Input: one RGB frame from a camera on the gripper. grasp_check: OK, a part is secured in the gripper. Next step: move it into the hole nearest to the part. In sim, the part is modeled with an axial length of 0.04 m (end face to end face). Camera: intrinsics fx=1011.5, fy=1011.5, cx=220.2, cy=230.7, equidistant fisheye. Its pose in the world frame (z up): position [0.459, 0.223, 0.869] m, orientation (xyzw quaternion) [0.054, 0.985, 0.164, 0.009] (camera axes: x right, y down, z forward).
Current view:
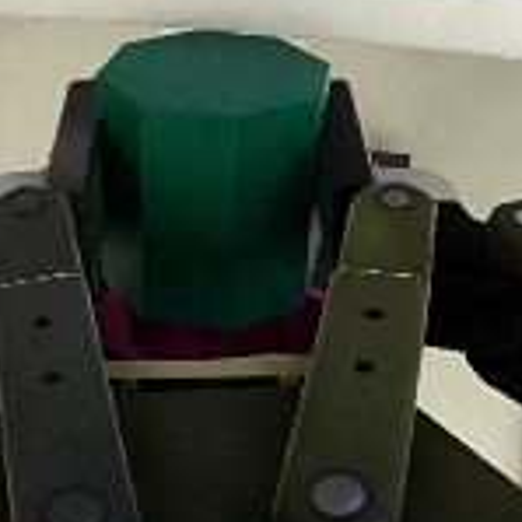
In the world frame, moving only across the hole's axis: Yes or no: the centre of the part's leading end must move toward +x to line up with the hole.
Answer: no
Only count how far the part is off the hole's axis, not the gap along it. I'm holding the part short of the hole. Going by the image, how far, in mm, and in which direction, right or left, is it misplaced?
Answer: 2 mm, left
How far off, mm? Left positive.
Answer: 2 mm
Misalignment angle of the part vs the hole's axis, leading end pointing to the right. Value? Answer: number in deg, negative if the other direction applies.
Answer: 0
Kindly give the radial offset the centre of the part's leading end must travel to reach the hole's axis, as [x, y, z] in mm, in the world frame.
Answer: [-2.1, 0.3, 3.9]
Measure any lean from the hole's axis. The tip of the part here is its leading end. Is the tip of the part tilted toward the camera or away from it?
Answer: away
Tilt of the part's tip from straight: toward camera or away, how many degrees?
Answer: Away, 12°
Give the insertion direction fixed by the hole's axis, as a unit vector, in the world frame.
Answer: [0.13, 0.99, 0.00]
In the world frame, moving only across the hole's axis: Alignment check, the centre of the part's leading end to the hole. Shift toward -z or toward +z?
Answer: +z
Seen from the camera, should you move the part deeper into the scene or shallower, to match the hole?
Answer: Shallower
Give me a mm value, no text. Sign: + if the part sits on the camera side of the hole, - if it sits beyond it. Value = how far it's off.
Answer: -4
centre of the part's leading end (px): (211, 269)
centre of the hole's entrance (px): (221, 316)
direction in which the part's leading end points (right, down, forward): [-0.02, 0.86, 0.51]
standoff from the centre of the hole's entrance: 8 mm
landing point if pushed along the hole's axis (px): (210, 307)
